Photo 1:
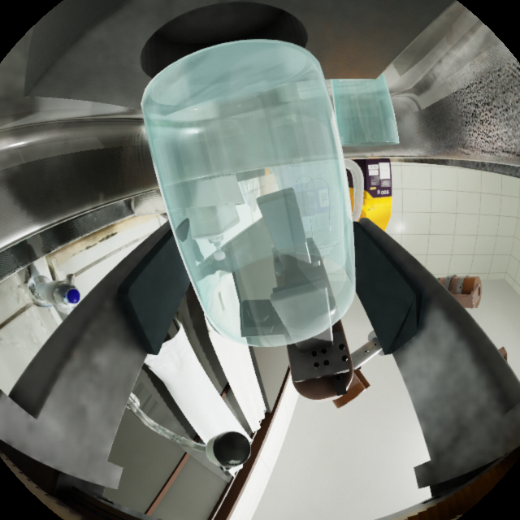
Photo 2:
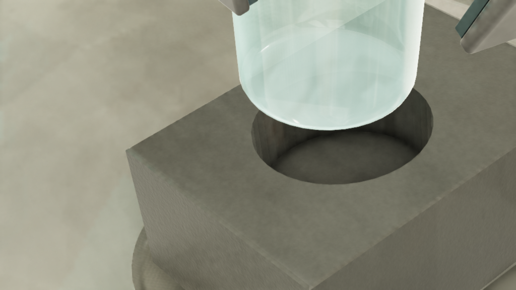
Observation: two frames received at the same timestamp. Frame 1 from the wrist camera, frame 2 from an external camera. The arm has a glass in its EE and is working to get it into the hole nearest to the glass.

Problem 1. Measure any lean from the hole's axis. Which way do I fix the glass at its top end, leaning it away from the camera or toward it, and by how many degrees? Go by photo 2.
Away from the camera, 2.1°
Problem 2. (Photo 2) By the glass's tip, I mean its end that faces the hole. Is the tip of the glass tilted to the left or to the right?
The tip is tilted to the left.
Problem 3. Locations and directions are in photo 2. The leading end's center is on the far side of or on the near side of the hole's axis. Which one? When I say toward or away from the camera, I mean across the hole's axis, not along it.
far side
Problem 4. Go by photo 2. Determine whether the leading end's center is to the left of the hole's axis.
yes
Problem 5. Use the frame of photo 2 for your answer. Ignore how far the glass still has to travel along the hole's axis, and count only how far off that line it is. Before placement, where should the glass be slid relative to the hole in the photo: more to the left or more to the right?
It should be slid more to the right.
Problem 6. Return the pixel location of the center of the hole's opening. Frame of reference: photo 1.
(224, 53)
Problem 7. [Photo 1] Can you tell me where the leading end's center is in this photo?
(229, 78)
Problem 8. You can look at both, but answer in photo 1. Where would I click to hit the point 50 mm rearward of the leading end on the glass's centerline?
(266, 234)
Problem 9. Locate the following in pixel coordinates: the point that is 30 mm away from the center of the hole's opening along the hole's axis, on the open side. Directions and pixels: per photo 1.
(238, 133)
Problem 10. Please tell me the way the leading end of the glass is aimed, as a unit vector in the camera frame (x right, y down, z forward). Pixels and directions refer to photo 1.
[-0.22, -0.87, -0.44]
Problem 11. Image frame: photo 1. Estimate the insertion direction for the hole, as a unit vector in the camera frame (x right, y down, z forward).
[-0.16, -0.91, -0.38]
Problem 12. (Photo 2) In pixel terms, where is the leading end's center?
(327, 77)
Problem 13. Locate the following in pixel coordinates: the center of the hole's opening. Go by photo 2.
(341, 124)
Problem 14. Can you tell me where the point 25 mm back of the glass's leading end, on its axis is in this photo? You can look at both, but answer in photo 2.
(327, 5)
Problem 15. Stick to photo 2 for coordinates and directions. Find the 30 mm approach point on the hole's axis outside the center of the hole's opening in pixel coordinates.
(332, 39)
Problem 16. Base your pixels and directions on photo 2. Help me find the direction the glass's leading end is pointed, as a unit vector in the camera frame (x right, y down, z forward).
[0.04, 0.76, 0.65]
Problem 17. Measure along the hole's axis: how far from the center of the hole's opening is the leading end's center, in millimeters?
13.4 mm
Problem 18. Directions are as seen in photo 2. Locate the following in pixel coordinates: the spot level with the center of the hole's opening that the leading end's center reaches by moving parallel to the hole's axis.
(331, 114)
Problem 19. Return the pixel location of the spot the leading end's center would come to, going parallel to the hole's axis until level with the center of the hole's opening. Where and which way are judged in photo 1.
(222, 44)
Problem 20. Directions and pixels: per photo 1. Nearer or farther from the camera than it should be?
nearer
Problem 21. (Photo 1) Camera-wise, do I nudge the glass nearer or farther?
farther
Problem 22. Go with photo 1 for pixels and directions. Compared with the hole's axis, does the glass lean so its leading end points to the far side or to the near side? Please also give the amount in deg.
near side, 3.9°
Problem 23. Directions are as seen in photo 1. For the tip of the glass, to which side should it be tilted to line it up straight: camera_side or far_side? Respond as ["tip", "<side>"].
["tip", "far_side"]
